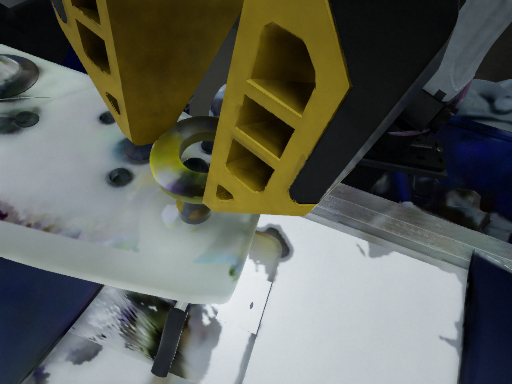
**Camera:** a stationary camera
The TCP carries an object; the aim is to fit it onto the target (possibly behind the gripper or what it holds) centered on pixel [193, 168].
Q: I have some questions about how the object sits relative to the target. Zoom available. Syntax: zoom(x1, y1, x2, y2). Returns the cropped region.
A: zoom(90, 80, 280, 270)
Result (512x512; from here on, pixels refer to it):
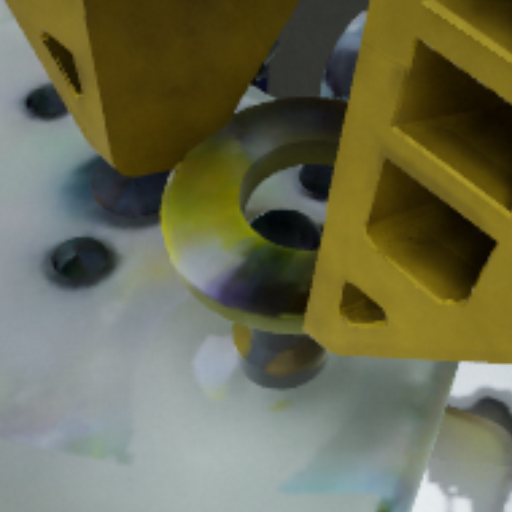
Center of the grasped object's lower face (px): [315, 221]
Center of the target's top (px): [278, 237]
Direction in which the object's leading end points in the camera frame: [-0.13, 0.50, 0.86]
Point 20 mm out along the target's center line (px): [270, 131]
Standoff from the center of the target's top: 2.3 mm
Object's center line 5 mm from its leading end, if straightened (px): [315, 197]
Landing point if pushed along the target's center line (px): [315, 231]
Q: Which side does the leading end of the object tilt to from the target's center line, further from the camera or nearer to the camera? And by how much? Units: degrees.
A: Further, 0.7°
